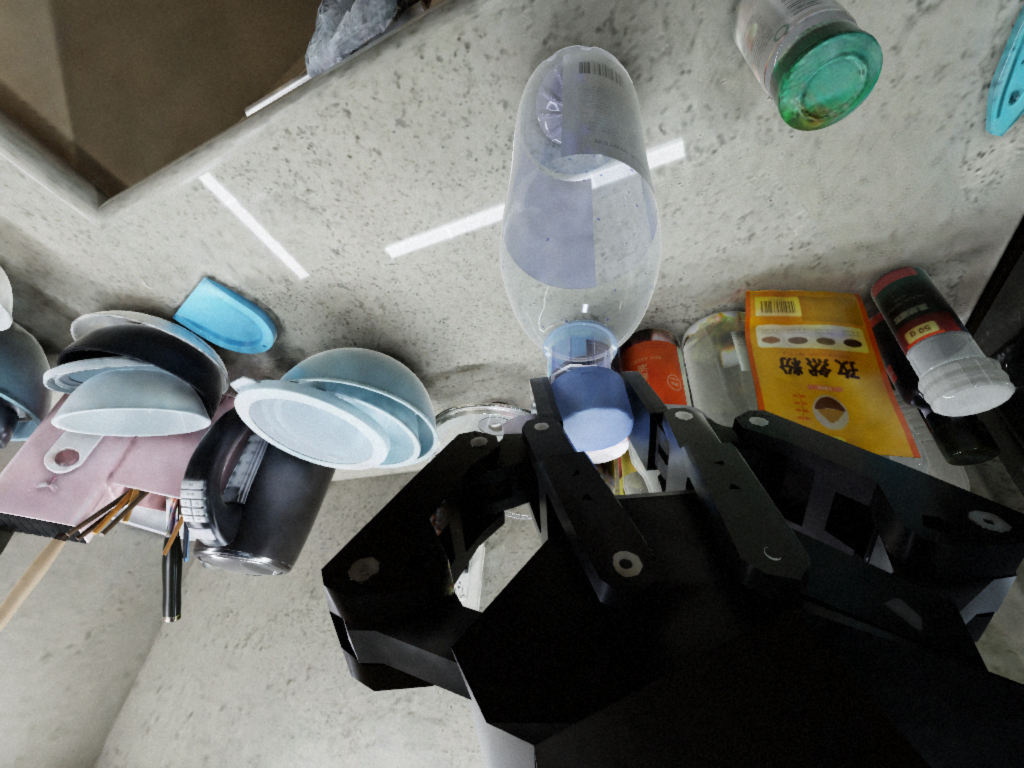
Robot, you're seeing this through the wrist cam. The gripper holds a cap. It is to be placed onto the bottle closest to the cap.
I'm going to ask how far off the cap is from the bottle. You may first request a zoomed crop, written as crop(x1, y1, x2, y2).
crop(520, 340, 630, 450)
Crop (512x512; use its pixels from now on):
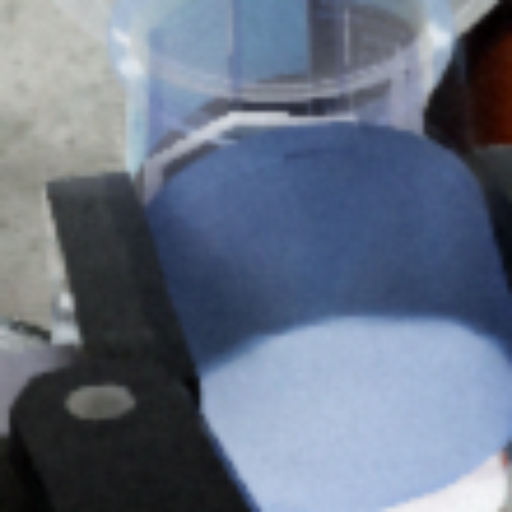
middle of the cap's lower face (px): (304, 242)
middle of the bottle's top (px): (280, 199)
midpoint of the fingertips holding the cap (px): (295, 266)
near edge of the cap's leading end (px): (301, 121)
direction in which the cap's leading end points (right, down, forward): [-0.06, -0.76, 0.65]
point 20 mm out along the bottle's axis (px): (283, 404)
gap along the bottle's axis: 3.6 mm
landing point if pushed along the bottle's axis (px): (304, 208)
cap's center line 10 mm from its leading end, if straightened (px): (307, 343)

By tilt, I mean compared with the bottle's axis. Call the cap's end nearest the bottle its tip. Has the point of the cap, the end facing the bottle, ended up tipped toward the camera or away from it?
Away from it

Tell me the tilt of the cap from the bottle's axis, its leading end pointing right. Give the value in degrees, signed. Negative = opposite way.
-8

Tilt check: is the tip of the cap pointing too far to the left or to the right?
left

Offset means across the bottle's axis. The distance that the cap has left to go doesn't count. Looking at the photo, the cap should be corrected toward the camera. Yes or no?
Yes

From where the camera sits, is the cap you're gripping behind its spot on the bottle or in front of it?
Behind
